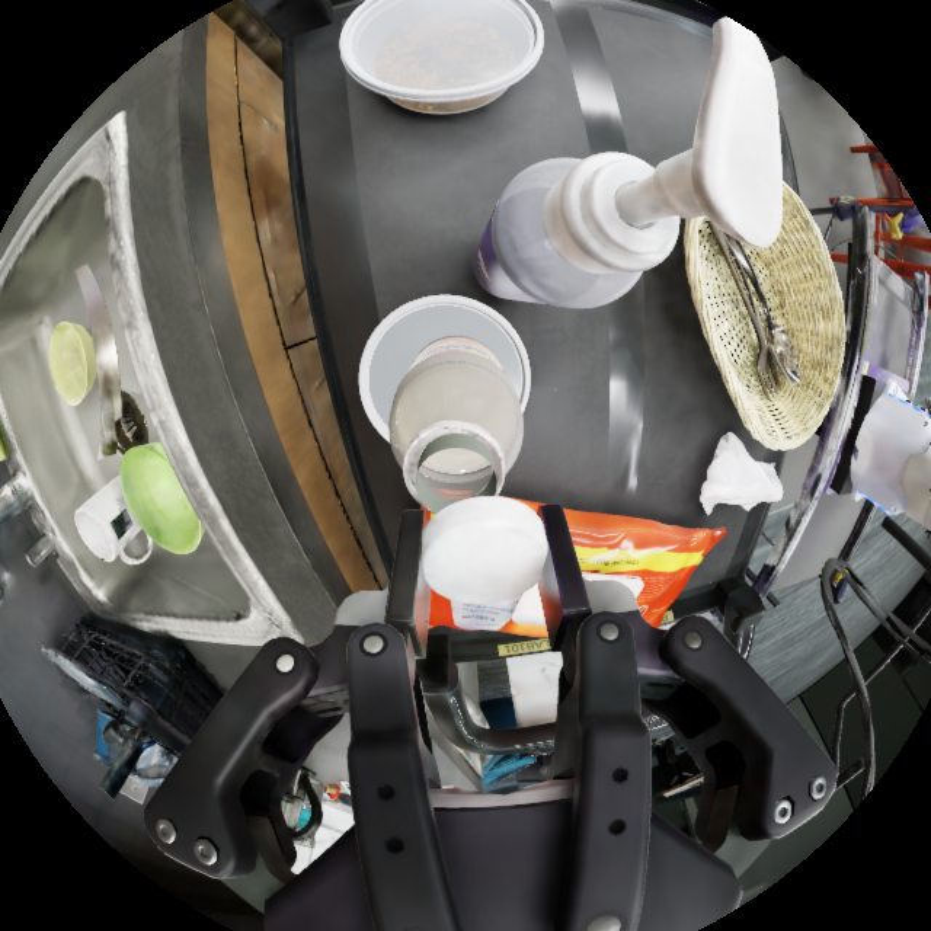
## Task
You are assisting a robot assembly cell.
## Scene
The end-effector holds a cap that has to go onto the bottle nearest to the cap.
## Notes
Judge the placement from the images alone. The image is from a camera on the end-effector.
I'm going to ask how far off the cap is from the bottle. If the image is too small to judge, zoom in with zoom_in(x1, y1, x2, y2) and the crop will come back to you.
zoom_in(350, 390, 630, 670)
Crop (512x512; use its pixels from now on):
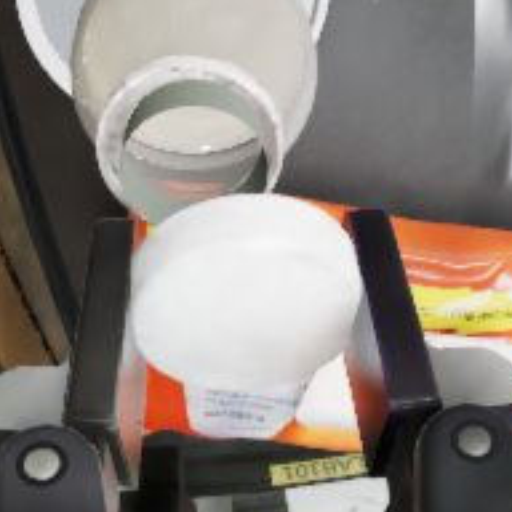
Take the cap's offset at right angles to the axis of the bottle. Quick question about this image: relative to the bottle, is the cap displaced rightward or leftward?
It's displaced rightward.
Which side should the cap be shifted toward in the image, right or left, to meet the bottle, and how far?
Left, 8 mm
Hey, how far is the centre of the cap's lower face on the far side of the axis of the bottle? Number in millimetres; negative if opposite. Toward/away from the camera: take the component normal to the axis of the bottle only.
+7
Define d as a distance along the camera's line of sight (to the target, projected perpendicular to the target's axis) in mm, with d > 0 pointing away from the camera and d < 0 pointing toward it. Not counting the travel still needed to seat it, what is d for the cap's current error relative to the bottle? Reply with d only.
7
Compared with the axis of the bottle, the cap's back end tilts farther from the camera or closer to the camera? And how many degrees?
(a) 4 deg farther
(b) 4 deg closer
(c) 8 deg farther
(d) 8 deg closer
c
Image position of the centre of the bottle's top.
(188, 154)
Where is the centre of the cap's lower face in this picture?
(244, 280)
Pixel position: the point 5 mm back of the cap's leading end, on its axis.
(247, 305)
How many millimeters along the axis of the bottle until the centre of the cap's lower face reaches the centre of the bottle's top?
29 mm
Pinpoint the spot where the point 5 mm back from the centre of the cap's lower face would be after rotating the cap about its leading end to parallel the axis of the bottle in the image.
(246, 302)
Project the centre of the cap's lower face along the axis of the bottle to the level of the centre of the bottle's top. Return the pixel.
(234, 182)
